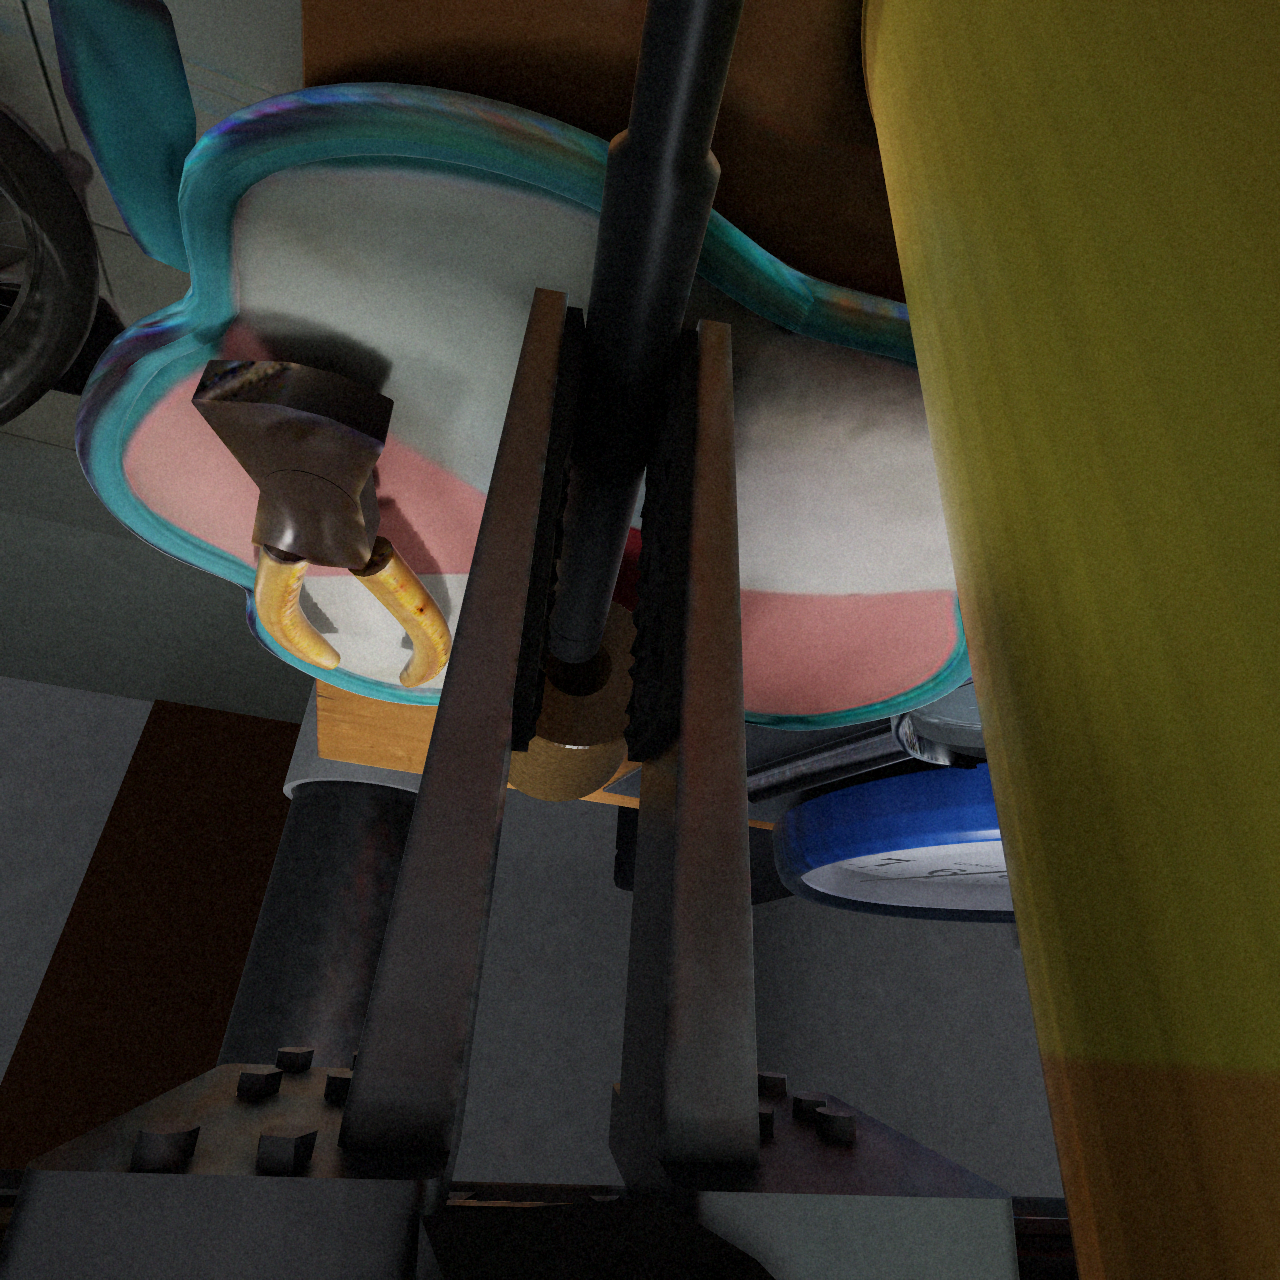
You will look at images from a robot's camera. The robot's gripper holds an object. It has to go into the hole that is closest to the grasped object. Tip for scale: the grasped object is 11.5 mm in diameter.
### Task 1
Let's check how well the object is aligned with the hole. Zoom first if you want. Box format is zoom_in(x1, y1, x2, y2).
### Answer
zoom_in(450, 480, 710, 740)
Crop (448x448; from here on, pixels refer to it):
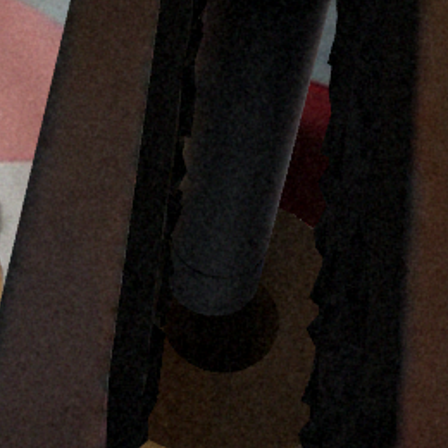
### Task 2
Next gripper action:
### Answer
Swing the object's back end 2 deg right and 2 deg towards the camera, pivoting on its leading end. Shift the object 2.5 mm right and 1.5 mm towards the camera. Then push it straight in.
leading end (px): [212, 276]
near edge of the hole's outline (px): [206, 370]
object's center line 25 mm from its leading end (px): [234, 162]
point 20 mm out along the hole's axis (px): [242, 245]
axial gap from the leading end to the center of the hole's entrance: 7.7 mm
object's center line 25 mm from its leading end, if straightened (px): [240, 171]
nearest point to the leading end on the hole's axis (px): [228, 292]
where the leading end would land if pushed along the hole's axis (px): [205, 303]
